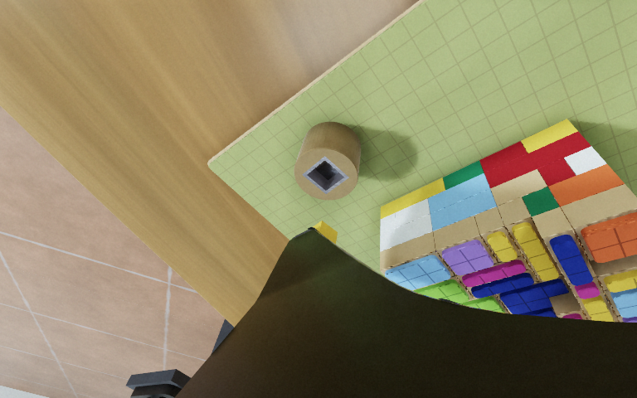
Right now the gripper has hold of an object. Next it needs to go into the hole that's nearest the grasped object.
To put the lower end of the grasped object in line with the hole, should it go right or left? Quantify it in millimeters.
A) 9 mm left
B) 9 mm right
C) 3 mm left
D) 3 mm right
C

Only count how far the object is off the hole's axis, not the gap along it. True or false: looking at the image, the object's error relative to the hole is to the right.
True

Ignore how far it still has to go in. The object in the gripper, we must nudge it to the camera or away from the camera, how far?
To the camera, 12 mm.

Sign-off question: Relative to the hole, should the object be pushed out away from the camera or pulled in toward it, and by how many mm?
In toward the camera, 12 mm

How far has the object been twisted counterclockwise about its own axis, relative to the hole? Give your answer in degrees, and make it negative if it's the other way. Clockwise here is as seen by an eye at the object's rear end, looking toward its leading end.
1.3
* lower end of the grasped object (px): (322, 231)
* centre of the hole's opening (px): (325, 176)
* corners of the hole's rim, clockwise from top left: (306, 174), (324, 160), (344, 177), (325, 190)
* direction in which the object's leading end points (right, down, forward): [0.16, -0.65, 0.74]
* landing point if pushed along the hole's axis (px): (328, 200)
